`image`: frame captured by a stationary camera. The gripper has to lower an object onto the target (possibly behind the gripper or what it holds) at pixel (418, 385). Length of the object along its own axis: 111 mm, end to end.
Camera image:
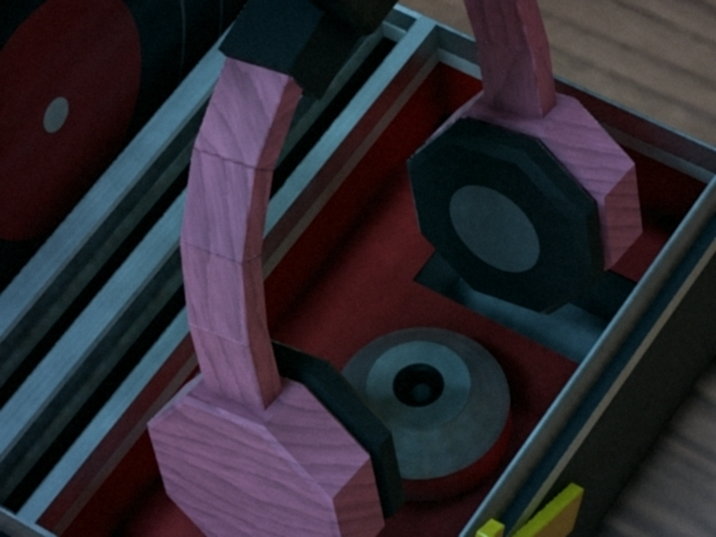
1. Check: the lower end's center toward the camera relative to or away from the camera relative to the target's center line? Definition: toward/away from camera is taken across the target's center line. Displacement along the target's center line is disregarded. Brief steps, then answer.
Lower end at (421, 403), target at (418, 385)
Gap along the axis ≈ 12.5 mm
Pushed straight on, it lands at (425, 434)
Its miss has a component of 50.3 px toward the camera
Scale that way ≈ 4.06 px/mm
Offset = 50.3 / 4.06 = 12.4 mm
So: Toward

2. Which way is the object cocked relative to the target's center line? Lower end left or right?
Right

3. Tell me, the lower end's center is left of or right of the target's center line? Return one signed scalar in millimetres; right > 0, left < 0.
0.2

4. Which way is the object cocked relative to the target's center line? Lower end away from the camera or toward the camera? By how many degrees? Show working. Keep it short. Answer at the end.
If it were straight, the object would be seen about 32° from end-on
It's seen about 47° from end-on
Its tail end leans 47 - 32 = 15° away from the camera, so its lower end points toward the camera
So: Toward, 15 deg

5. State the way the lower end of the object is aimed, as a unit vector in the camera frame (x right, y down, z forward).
[0.16, 0.75, 0.64]

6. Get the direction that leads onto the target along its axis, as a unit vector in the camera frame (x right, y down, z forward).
[0.08, 0.57, 0.82]
